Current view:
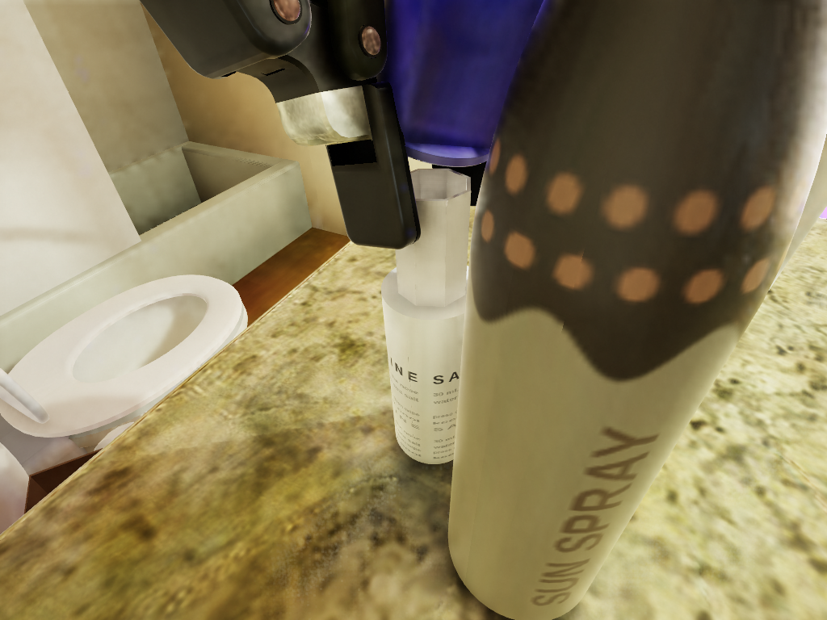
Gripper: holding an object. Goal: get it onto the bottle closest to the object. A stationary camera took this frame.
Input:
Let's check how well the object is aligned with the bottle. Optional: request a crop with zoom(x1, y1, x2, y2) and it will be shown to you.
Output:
zoom(280, 0, 570, 290)
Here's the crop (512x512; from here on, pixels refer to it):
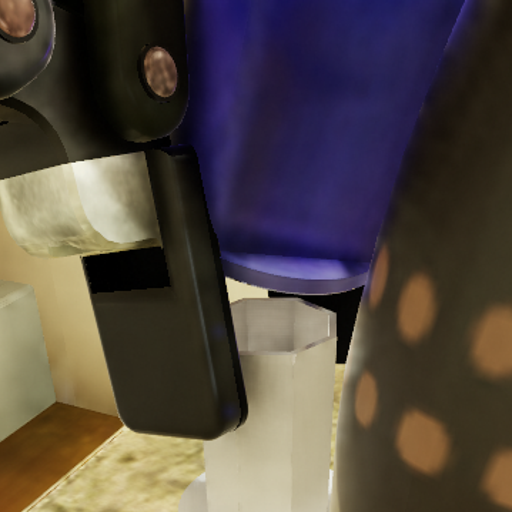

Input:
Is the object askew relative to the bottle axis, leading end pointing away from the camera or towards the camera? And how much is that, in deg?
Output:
Away, 7°

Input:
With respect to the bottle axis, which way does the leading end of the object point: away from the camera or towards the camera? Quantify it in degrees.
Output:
Away, 7°

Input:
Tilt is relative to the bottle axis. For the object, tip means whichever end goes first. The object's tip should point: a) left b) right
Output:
b

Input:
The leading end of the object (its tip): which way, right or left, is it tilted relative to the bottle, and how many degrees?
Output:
Left, 14°
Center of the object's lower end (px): (268, 233)
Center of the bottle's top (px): (267, 324)
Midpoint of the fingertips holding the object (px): (265, 394)
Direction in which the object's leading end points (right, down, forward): [-0.21, 0.67, 0.71]
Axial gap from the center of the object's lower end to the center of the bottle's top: 14.4 mm
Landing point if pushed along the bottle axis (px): (268, 325)
